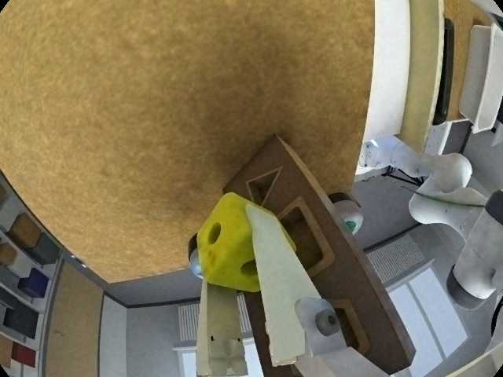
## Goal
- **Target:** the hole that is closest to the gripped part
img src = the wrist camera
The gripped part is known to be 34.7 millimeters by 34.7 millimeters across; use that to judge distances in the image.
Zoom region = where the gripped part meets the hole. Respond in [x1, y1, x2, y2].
[200, 150, 360, 310]
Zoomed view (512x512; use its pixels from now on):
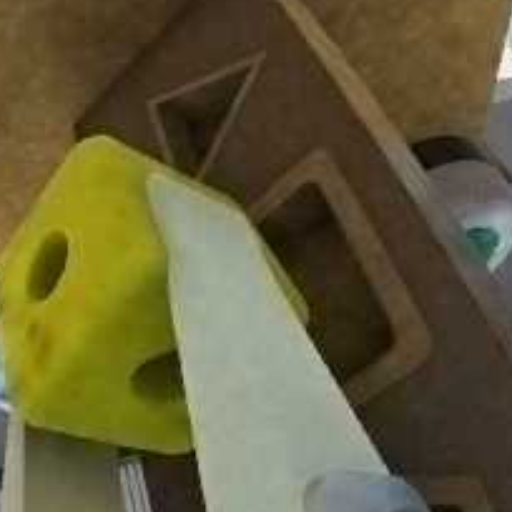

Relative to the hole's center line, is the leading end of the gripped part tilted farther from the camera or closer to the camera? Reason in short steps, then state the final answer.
If it were straight, the gripped part would be seen about 45° from end-on
It's seen about 50° from end-on
Its back end leans 50 - 45 = 5° farther from the camera, so its leading end points closer to the camera
Answer: closer

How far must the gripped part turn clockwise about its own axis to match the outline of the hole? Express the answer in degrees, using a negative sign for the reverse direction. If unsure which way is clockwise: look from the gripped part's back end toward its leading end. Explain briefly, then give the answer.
Across its leading end, its midline runs from (161, 389) to (278, 256)
Matched to the hole, that would run from (157, 375) to (285, 269)
So it's rolled about 11° counterclockwise
Answer: 11

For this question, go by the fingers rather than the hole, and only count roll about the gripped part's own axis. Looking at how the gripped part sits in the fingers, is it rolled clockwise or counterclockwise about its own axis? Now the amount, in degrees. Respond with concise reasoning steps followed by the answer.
Across its leading end, its midline runs from (161, 389) to (278, 256)
Square in the fingers, that would run from (157, 373) to (285, 271)
So it's rolled about 12° counterclockwise
Answer: 12° counterclockwise

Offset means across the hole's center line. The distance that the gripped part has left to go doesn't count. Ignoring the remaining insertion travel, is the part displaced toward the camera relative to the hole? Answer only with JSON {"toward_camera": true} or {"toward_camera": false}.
{"toward_camera": false}

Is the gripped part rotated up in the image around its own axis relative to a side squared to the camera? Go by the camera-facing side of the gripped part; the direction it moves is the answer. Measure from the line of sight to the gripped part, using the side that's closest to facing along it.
no
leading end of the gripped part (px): (217, 327)
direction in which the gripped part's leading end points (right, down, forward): [0.77, 0.42, 0.48]
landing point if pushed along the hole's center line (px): (247, 336)
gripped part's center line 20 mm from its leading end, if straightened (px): (130, 298)
